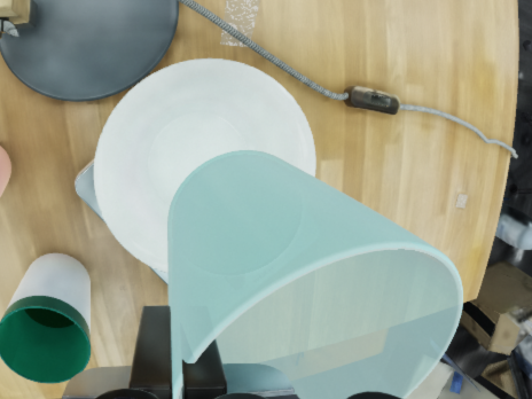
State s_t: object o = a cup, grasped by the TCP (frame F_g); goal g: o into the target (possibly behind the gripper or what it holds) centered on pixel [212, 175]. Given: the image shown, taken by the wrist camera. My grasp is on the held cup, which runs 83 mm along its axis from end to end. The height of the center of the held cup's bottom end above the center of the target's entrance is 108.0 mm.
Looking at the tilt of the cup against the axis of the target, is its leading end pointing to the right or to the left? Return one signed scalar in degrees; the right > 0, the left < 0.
0

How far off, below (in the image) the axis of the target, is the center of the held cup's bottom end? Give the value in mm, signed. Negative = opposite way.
-9

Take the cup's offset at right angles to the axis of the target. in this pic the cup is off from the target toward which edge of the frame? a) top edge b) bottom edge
a

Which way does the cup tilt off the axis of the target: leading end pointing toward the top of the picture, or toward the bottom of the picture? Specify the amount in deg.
8 degrees up
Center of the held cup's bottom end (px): (238,217)
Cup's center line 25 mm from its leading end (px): (259,251)
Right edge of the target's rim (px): (312,172)
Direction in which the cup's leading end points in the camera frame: [-0.23, -0.57, 0.79]
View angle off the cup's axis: 33 degrees
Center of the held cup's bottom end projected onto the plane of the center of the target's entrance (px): (191,164)
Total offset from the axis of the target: 17 mm
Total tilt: 8 degrees
